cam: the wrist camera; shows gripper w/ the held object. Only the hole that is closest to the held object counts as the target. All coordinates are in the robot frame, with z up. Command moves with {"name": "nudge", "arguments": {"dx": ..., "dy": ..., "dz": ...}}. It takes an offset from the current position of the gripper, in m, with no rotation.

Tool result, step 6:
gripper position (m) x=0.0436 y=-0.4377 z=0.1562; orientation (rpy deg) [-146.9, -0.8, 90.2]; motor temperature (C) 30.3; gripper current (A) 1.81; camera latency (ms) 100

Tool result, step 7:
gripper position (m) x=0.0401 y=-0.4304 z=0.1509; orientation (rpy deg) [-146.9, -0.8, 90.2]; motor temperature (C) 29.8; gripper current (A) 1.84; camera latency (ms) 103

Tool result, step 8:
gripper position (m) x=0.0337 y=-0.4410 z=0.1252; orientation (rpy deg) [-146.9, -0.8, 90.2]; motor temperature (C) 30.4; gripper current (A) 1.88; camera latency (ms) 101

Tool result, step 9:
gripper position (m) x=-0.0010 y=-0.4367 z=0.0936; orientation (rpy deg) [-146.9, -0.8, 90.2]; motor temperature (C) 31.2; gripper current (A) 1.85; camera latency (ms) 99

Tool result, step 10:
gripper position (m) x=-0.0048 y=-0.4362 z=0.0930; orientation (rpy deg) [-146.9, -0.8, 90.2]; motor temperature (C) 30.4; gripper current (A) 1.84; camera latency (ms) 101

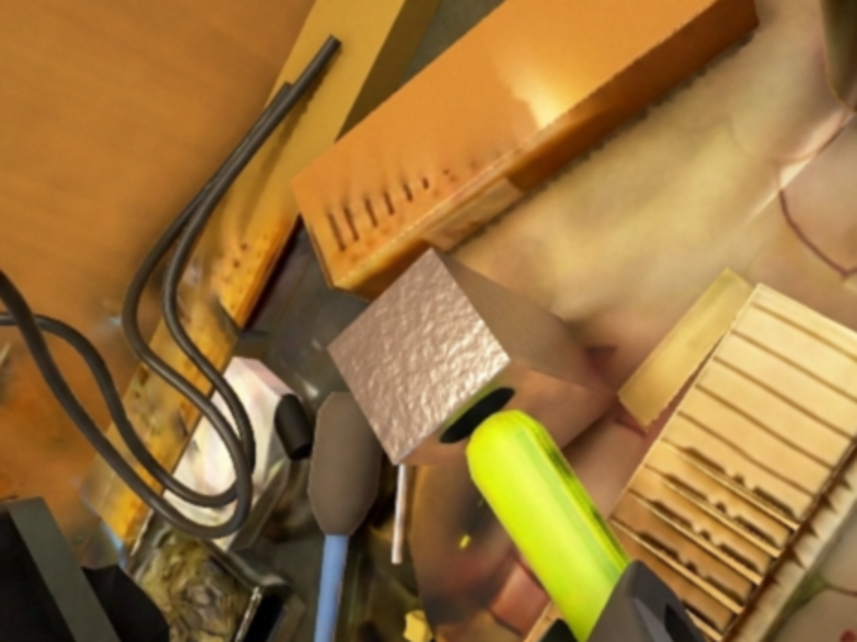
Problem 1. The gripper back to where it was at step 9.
{"name": "nudge", "arguments": {"dx": 0.0038, "dy": -0.0005, "dz": 0.0006}}

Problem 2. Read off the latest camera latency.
101 ms

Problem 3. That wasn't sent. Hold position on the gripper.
{"name": "nudge", "arguments": {"dx": 0.0000, "dy": 0.0000, "dz": 0.0000}}
